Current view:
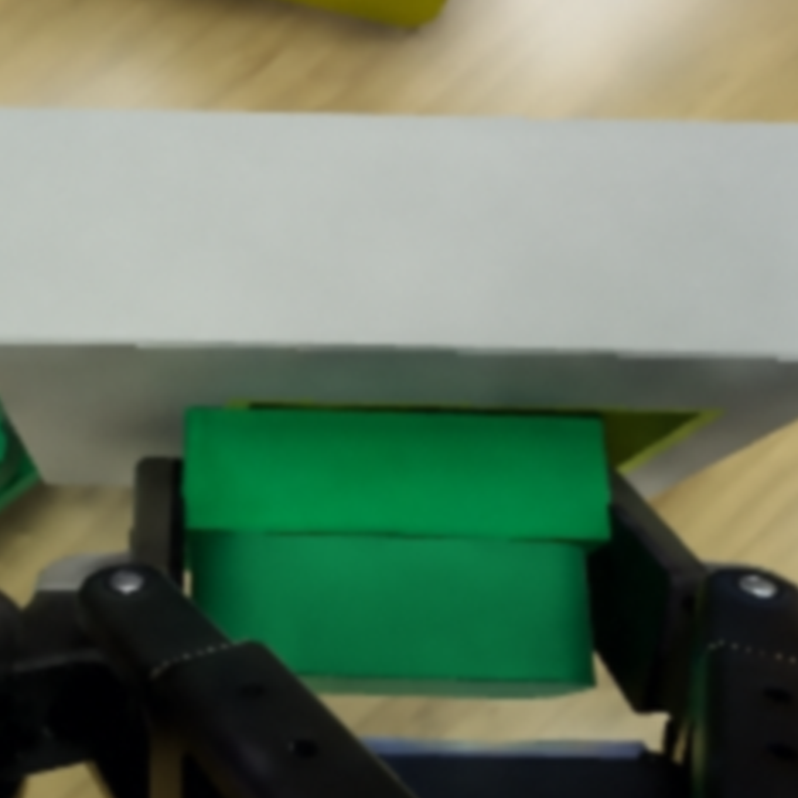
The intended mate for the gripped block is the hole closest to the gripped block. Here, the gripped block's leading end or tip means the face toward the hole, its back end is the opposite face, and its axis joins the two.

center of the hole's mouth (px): (446, 441)
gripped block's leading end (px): (375, 444)
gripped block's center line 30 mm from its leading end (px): (381, 628)
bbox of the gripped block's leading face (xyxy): [183, 405, 604, 477]
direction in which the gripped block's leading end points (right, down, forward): [0.03, -0.95, 0.31]
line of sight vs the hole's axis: 73.7°
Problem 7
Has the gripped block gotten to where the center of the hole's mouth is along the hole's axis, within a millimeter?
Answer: yes
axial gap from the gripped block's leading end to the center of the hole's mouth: 0.8 mm
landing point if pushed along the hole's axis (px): (375, 440)
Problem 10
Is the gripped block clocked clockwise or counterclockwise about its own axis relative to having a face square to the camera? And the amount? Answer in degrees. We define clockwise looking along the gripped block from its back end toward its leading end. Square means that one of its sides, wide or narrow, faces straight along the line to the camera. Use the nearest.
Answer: clockwise, 11.1°
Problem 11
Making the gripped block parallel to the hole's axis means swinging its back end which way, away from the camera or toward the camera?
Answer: away
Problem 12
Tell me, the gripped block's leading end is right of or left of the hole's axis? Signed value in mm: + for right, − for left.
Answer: -11.4
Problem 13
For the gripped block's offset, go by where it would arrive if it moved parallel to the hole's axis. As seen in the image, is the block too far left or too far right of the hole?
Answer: Too far left
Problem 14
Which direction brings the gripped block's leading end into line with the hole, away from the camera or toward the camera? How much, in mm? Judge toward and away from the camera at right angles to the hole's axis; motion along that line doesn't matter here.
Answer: away, 2.6 mm
